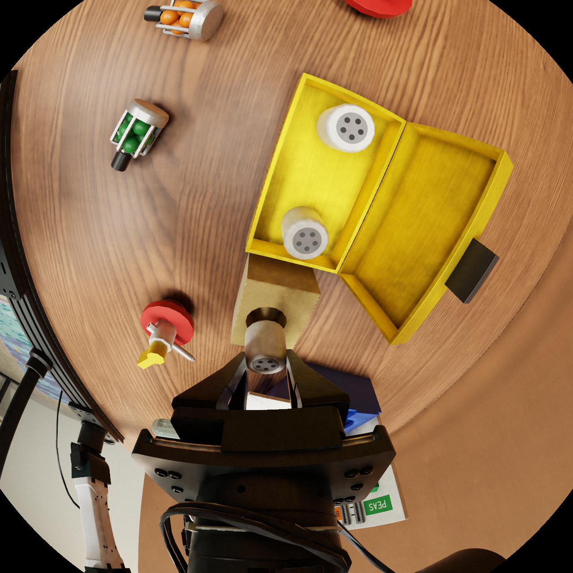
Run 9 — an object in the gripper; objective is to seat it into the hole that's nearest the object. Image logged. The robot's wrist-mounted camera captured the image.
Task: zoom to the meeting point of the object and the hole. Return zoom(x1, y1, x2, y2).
zoom(210, 270, 320, 380)
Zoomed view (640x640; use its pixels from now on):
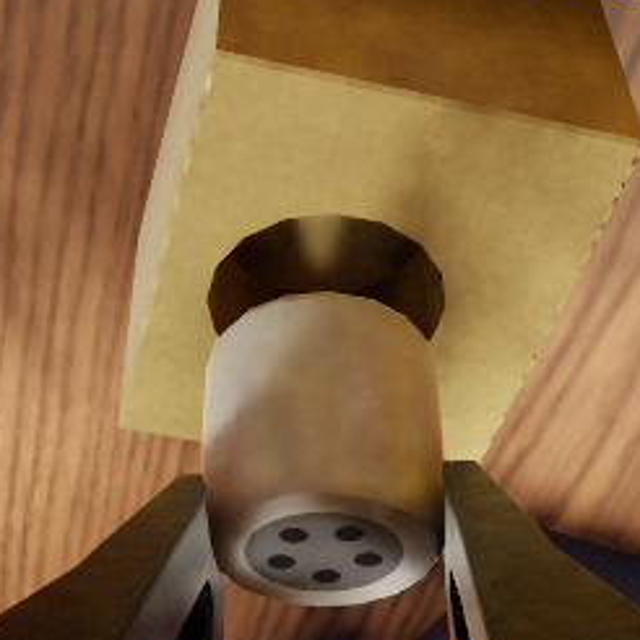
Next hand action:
Swing the object's rear end 4.8° to the near side, pivoting on its leading end. Shift the object 1 mm right and 7 mm to the near side. Then slide it straight in.
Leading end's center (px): (322, 359)
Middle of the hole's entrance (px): (326, 304)
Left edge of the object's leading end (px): (212, 359)
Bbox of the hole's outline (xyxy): [206, 213, 445, 384]
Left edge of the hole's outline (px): (206, 307)
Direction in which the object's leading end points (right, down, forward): [-0.06, -0.65, 0.75]
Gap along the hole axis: 3 mm
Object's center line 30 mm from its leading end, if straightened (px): (329, 542)
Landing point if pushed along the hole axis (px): (322, 342)
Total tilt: 5.0°
